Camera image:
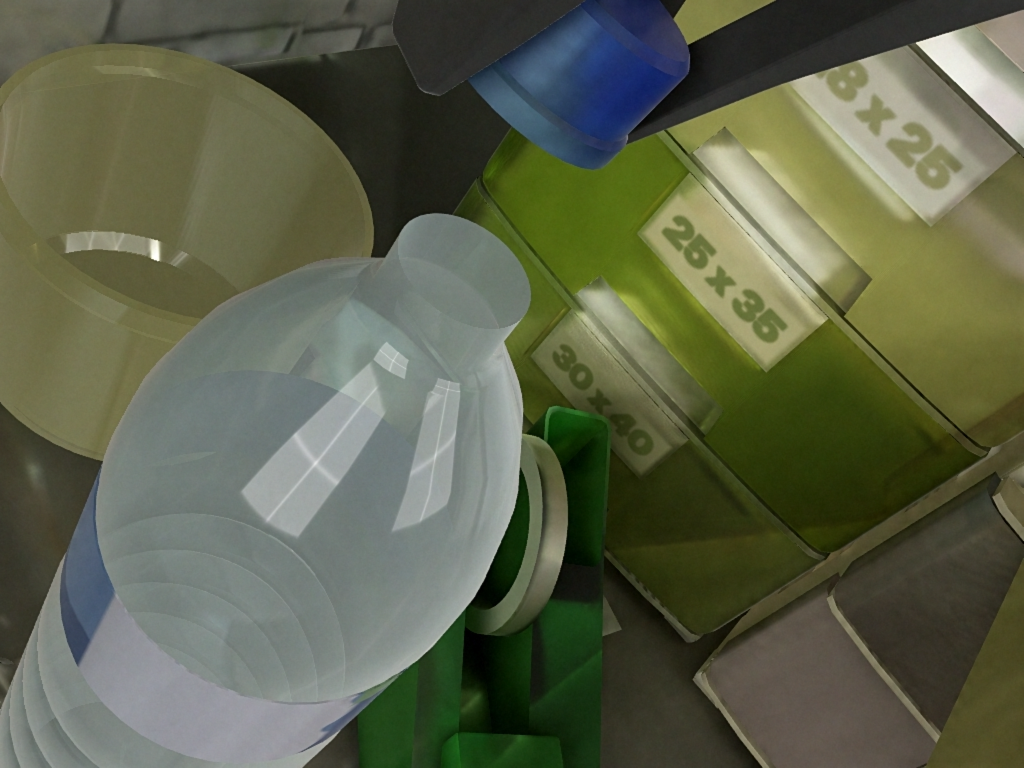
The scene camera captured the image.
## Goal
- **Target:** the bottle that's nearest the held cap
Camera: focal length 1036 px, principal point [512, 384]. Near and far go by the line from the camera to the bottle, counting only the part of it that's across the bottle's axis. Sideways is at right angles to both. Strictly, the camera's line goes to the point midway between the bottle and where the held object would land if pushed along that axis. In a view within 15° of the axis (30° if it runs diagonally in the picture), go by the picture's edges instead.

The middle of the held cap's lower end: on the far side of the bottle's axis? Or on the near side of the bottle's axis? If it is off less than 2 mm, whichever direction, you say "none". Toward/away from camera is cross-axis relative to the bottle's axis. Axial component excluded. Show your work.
Leading end at [527, 83], bottle at [466, 269]
Gap along the axis ≈ 33.4 mm
Pushed straight on, it lands at [435, 226]
Its miss has a component of 18.3 px to the far side
Scale that way ≈ 3.53 px/mm
Offset = 18.3 / 3.53 = 5.2 mm
Answer: far side

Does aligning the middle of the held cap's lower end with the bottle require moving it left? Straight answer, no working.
no

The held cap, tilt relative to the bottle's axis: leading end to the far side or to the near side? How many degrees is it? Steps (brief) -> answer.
Leading end at [527, 83]
10 mm back along its center line: [569, 35]
If it were straight, that would be at [559, 32]
The difference has a component of 5.0 px to the far side
At about 3.02 px/mm, that's 5.0 / 3.02 = 1.7 mm
Its tail end leans asin(1.7 / 10) = 10° that way, so its leading end points to the near side
Answer: near side, 10°

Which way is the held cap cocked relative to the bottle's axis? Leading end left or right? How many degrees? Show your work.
Leading end at [527, 83]
10 mm back along its center line: [569, 35]
If it were straight, that would be at [559, 32]
The difference has a component of 9.8 px right
At about 6.74 px/mm, that's 9.8 / 6.74 = 1.5 mm
Its tail end leans asin(1.5 / 10) = 9° that way, so its leading end points left
Answer: left, 9°
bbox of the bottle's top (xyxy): [397, 214, 530, 328]
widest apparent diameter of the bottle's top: 150 px
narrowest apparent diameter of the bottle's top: 93 px
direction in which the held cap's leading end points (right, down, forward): [-0.63, 0.57, 0.52]
